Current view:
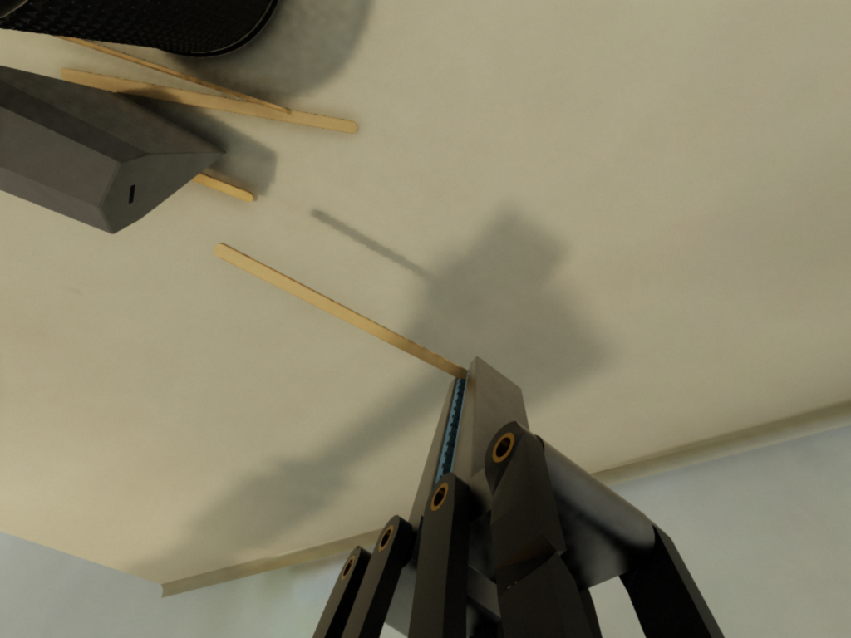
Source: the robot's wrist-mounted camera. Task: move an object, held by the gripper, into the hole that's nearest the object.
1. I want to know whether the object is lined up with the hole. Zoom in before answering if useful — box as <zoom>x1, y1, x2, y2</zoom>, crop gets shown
<zoom>90, 40, 370, 320</zoom>
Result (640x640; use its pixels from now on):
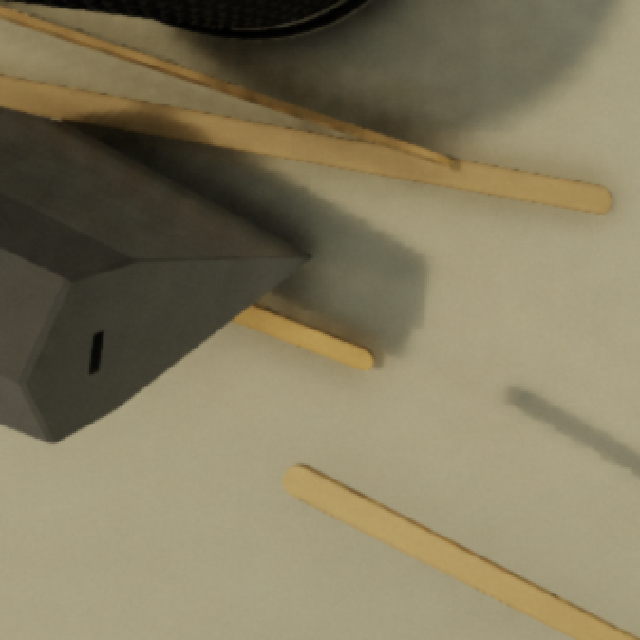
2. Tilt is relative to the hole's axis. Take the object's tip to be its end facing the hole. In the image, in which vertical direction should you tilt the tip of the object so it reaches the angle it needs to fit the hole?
Down
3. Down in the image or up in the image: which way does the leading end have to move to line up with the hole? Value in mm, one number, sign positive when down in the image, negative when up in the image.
-4.5
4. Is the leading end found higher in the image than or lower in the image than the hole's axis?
lower
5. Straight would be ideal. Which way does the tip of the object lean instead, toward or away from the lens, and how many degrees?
Away from the lens, 3.6°
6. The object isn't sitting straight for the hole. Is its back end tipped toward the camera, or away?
Toward
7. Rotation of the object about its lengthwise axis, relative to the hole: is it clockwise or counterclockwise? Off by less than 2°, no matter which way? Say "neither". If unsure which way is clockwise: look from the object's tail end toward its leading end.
clockwise
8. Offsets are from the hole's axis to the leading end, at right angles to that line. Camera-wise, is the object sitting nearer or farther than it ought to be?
farther
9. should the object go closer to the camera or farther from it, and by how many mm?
closer to the camera, 3.5 mm
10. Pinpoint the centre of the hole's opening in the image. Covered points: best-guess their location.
(96, 353)
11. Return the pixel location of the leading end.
(285, 473)
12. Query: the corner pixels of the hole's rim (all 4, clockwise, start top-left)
(93, 334), (104, 330), (98, 370), (88, 375)
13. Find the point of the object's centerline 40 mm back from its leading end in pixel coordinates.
(553, 610)
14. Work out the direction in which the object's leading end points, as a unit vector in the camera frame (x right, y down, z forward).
[-0.83, -0.46, -0.32]
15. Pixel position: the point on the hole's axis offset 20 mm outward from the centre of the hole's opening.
(276, 432)
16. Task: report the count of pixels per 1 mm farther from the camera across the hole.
4.4
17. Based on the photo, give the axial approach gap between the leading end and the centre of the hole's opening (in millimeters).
22.1 mm
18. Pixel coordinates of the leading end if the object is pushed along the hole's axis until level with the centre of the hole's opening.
(94, 391)
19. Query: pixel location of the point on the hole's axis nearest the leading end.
(293, 440)
